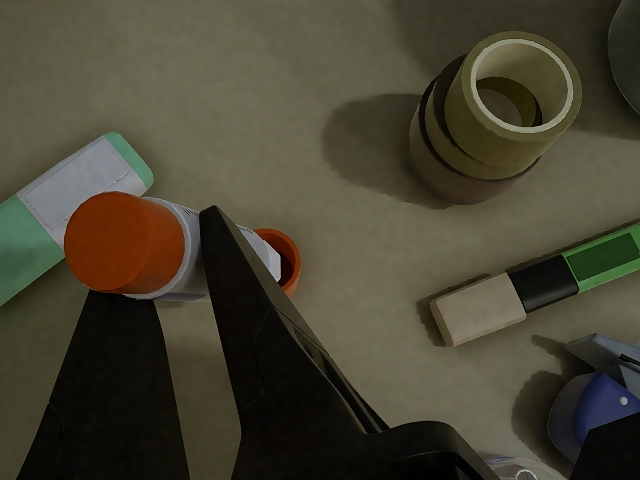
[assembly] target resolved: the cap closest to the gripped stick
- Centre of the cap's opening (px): [265, 262]
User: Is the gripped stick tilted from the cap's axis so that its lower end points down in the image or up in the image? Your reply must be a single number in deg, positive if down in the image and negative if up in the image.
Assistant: -10
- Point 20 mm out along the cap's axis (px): [264, 243]
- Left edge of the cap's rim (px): [234, 261]
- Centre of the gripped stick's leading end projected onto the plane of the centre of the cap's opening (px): [255, 272]
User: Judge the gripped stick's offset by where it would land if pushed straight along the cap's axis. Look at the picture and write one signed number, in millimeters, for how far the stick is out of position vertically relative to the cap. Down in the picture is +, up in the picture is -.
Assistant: +3.2 mm
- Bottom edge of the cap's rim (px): [264, 292]
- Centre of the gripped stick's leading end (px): [254, 267]
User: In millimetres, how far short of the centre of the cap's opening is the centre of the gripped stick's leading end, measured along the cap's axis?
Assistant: Unclear when looking along the axis: about 3 to 24 mm. A look from the side would settle it.
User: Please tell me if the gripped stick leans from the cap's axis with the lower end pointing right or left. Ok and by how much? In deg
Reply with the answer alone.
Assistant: 18° right
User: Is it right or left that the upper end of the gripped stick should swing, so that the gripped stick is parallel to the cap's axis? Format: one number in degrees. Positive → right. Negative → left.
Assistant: 18
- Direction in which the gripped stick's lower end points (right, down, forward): [0.25, 0.10, 0.96]
